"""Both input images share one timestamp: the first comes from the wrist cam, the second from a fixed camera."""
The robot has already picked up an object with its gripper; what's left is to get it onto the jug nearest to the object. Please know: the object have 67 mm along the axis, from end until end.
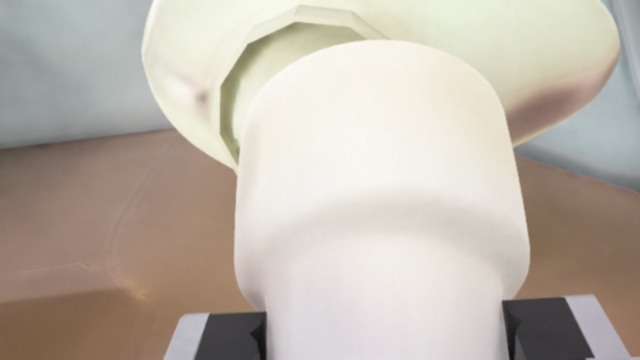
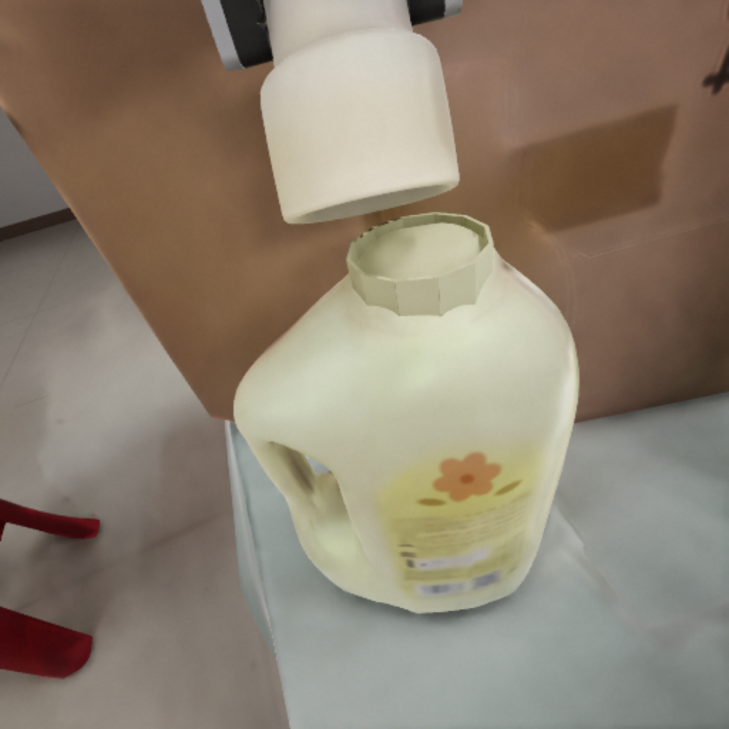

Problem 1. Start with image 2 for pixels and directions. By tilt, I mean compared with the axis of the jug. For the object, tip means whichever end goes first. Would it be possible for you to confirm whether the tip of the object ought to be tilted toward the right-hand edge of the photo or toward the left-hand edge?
It ought to be tilted toward the left-hand edge.
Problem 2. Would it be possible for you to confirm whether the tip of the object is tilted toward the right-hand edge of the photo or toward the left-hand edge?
It is tilted toward the right-hand edge.
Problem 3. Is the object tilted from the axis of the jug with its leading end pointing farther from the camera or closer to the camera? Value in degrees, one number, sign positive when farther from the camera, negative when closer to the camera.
-24
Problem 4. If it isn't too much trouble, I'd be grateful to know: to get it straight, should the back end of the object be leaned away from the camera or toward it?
Toward
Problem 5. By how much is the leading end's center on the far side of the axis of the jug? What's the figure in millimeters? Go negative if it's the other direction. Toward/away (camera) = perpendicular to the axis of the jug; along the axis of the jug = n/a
-0.5
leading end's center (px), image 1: (372, 141)
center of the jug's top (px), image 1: (314, 120)
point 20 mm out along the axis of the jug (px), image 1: (308, 151)
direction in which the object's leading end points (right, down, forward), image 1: [0.01, -0.76, 0.65]
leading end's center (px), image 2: (370, 206)
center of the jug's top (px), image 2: (417, 242)
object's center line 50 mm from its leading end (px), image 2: (338, 27)
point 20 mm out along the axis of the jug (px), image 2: (411, 184)
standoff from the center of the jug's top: 15.6 mm
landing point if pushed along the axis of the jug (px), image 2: (378, 250)
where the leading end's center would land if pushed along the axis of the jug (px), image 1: (371, 118)
